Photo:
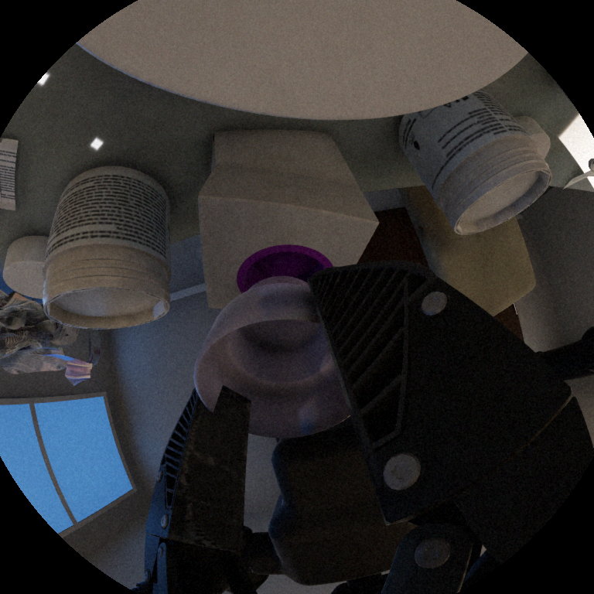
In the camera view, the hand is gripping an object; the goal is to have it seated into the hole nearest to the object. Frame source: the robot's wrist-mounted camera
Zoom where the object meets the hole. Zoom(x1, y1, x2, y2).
zoom(160, 220, 400, 460)
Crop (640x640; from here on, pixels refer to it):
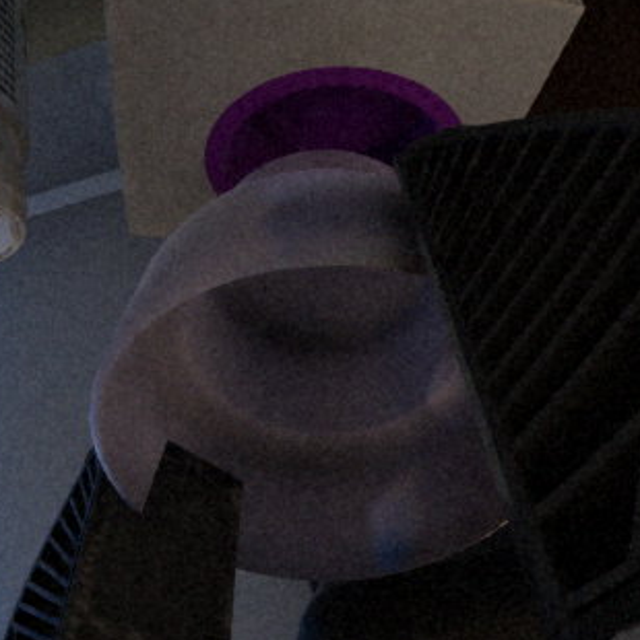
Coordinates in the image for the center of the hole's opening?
(337, 167)
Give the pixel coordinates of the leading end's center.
(324, 252)
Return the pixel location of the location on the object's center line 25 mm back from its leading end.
(327, 325)
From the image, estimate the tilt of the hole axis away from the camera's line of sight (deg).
49.8
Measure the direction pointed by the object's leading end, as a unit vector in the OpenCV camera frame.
[-0.07, -0.43, 0.90]
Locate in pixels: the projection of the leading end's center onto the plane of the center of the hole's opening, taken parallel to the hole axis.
(322, 180)
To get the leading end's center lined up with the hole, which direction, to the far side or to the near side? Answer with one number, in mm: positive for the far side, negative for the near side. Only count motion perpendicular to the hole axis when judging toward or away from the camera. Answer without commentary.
-4
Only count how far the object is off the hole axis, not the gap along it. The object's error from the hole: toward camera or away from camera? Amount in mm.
Away from camera, 4 mm.
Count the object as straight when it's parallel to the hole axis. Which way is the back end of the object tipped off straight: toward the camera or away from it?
The back end is tipped toward the camera.
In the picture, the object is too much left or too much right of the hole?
Too much left
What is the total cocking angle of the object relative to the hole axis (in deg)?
28.1
